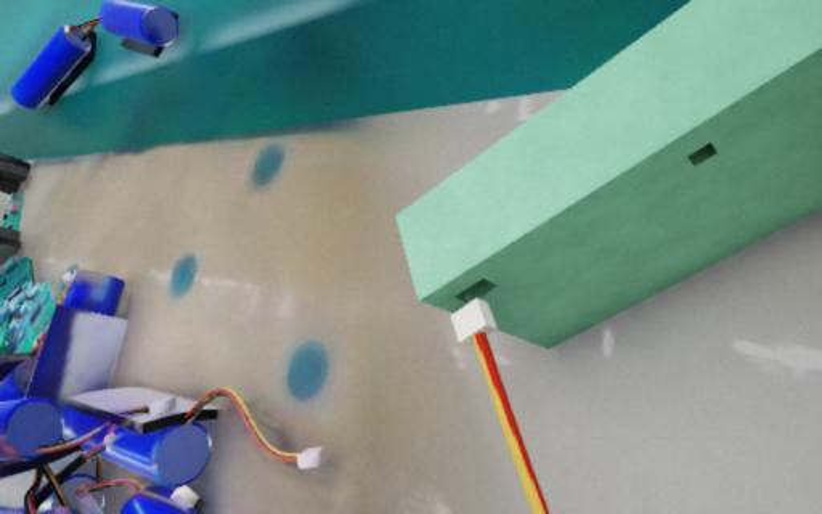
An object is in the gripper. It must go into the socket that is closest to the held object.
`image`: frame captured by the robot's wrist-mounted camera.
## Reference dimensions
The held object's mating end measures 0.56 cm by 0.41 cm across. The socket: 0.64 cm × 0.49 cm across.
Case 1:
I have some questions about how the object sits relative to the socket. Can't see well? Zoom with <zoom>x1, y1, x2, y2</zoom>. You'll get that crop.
<zoom>330, 210, 620, 500</zoom>
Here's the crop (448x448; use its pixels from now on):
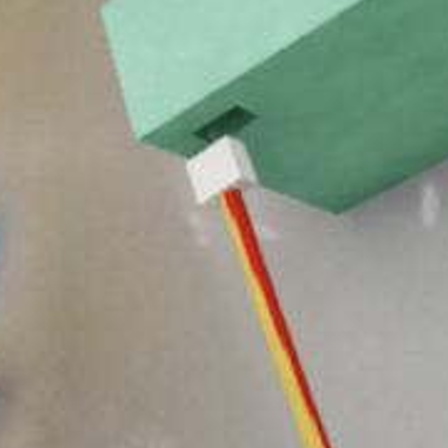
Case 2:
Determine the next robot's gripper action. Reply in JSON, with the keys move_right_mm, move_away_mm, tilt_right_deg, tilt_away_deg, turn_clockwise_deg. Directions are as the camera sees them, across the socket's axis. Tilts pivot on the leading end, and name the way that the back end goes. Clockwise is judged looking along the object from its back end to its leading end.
{"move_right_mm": 1.9, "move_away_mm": 2.6, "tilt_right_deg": 2, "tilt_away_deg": 7, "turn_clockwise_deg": 3}
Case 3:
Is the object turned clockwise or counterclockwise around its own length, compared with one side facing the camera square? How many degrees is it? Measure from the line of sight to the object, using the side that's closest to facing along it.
33° counterclockwise
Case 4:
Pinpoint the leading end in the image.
(216, 152)
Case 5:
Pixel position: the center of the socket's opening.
(226, 125)
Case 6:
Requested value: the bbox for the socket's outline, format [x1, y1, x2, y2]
[191, 106, 257, 142]
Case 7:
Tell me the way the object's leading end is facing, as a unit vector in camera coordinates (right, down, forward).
[-0.17, -0.76, 0.63]
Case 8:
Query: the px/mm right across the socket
9.2
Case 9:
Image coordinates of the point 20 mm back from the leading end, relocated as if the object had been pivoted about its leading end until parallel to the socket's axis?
(274, 337)
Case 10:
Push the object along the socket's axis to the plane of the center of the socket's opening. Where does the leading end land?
(205, 119)
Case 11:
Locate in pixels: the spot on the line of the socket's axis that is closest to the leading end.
(236, 157)
